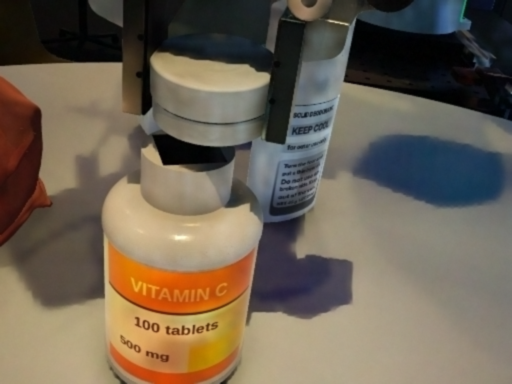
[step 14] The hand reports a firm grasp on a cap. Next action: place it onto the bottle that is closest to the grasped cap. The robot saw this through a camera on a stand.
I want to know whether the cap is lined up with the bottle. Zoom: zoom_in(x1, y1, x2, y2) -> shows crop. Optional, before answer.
zoom_in(100, 20, 320, 240)
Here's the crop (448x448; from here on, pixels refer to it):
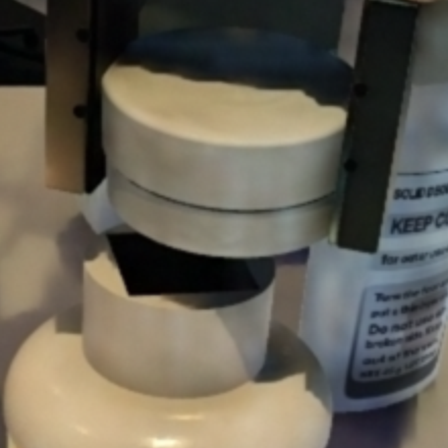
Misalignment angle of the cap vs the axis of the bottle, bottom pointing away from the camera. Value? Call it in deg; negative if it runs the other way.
6
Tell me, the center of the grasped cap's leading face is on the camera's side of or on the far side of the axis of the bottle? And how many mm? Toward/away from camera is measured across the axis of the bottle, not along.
1.1 mm to the far side
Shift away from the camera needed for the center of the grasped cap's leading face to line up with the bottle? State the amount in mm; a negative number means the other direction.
-1.1
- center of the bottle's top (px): x=181, y=260
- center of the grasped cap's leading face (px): x=229, y=190
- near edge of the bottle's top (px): x=175, y=309
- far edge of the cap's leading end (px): x=232, y=133
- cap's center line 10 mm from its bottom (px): x=233, y=133
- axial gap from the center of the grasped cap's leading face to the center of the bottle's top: 12.9 mm
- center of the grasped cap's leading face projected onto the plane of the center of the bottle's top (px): x=222, y=261
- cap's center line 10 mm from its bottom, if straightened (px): x=235, y=130
